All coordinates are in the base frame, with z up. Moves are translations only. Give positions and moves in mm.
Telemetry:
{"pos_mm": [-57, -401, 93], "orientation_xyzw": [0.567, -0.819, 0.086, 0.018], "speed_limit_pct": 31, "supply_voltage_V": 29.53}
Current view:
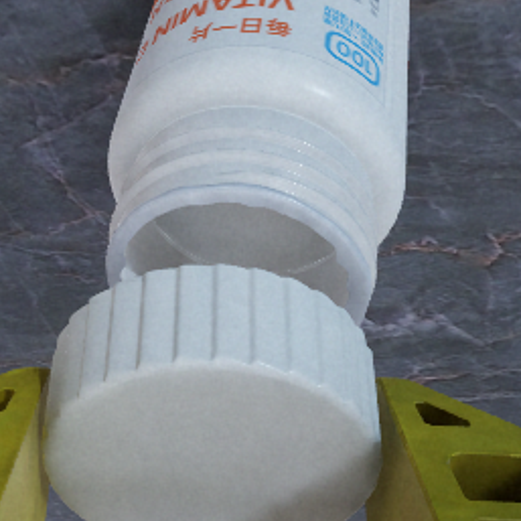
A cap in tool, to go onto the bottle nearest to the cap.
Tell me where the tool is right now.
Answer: [-57, -401, 93]
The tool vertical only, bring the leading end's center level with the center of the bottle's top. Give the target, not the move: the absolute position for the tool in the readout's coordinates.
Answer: [-57, -401, 82]
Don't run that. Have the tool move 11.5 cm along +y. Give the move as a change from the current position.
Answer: [0, 115, 0]
